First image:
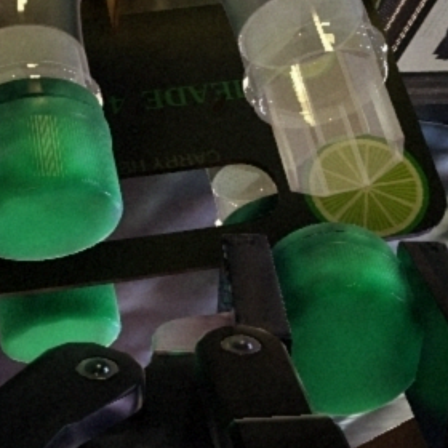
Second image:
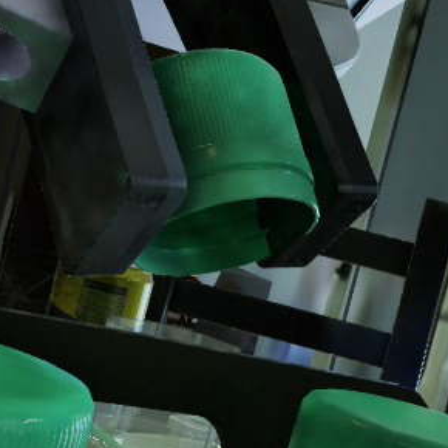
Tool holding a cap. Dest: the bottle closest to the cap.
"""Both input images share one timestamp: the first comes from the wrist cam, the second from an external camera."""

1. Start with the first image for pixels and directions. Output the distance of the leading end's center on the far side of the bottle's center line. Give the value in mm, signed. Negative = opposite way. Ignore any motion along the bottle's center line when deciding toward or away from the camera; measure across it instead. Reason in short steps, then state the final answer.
The first image: leading end at [327, 285], bottle at [345, 164]
The second image: leading end at [225, 239], bottle at [175, 334]
Let g be the gap along the axis, d the offset away from the first image's camera, and s the offset to the right in the first image
s ≈ -9.0 mm
In the first image it looks 18.9 mm out along the axis: 0.89 g + 0.46 d + 0.01 s = 18.9
In the second image it looks 3.1 mm across the axis (right is positive): 0.78 d + 0.63 s = 3.1
Solving: g = 15.5 mm, d = 11.2 mm
So: +11.2

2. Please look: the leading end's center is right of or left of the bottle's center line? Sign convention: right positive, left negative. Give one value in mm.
-9.0

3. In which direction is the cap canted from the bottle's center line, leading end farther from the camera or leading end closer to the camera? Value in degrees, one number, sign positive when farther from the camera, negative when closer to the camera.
+35
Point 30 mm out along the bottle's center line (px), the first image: [399, 327]
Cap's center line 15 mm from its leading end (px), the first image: [340, 335]
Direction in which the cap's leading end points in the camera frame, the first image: [0.03, -0.50, 0.87]
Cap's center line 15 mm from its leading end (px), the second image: [199, 136]
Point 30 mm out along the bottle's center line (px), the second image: [228, 134]
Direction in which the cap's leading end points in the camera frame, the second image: [0.26, 0.94, -0.23]
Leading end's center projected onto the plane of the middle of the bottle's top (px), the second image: [195, 353]
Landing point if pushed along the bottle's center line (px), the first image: [304, 208]

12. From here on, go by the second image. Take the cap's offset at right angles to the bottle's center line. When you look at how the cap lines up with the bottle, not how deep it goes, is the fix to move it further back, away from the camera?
Yes

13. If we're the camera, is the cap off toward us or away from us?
toward us
